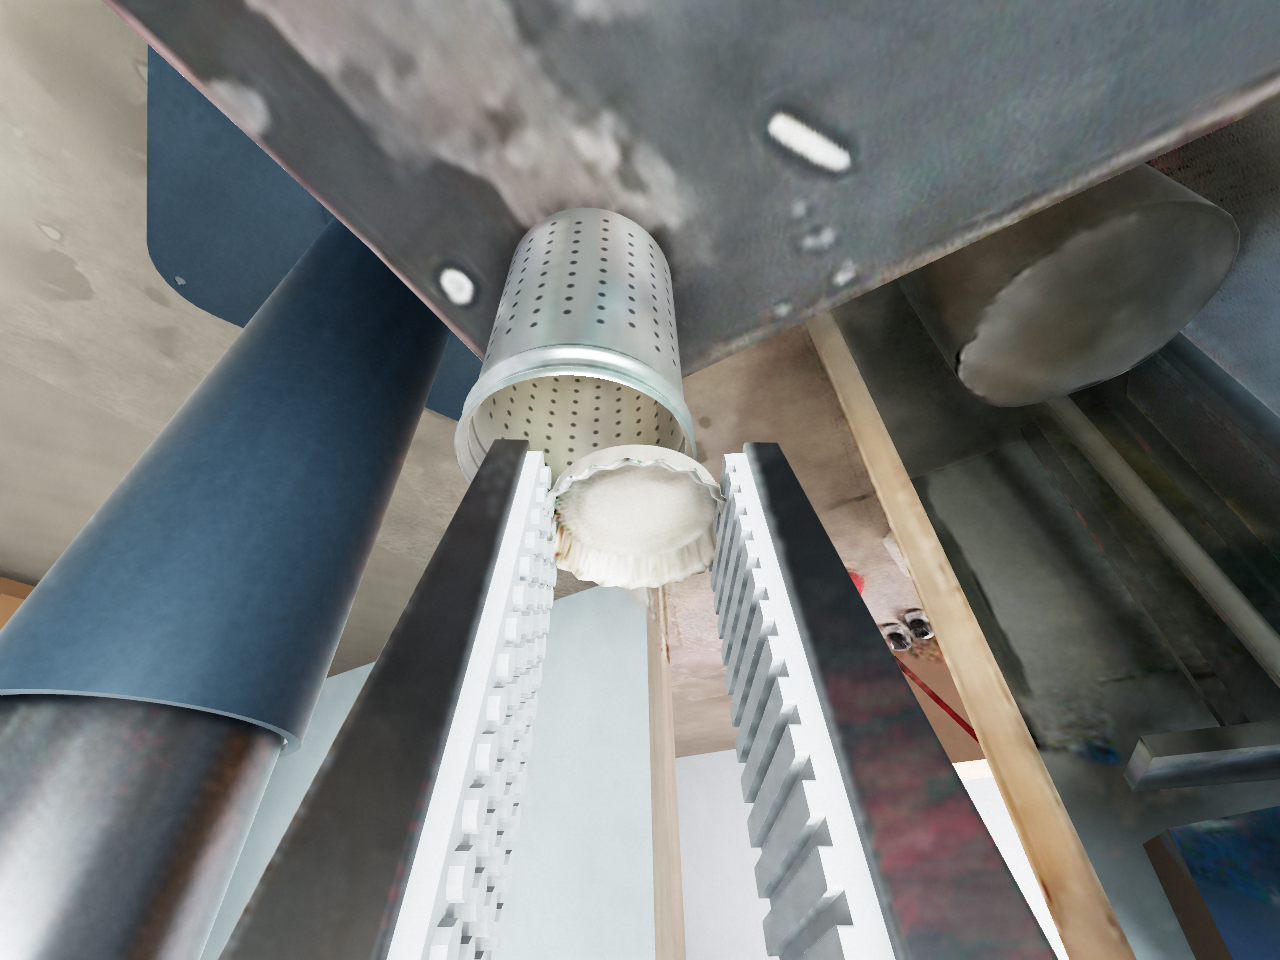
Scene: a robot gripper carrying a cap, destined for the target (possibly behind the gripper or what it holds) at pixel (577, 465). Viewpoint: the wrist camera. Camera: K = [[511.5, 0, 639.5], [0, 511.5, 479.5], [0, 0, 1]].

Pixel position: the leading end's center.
(635, 502)
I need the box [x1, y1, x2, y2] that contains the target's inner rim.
[458, 375, 692, 529]
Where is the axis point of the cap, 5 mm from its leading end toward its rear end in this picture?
(635, 529)
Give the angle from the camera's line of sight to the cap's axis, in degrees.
49
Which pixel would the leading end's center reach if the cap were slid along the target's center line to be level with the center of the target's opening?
(634, 465)
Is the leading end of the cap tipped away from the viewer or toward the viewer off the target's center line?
away
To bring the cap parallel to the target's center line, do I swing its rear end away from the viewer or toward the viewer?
away
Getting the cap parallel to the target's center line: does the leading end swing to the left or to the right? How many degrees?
1° left
